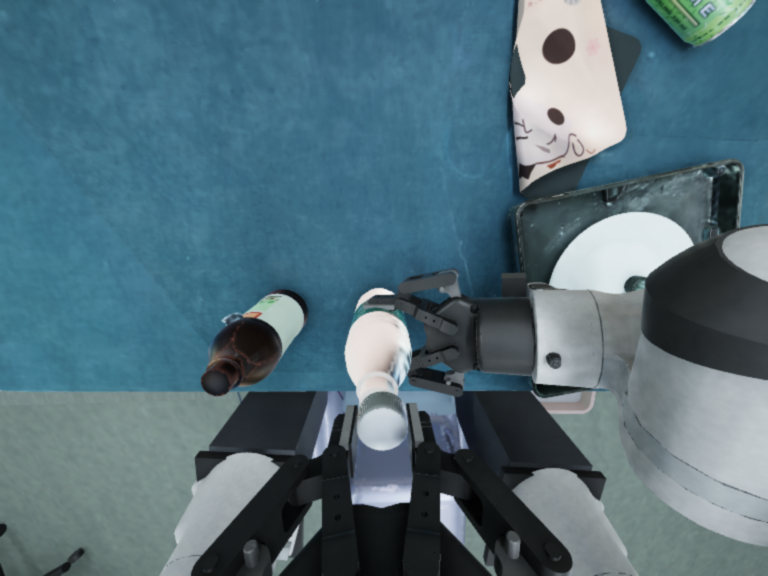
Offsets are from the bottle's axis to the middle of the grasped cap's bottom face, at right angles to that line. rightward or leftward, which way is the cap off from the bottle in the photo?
rightward
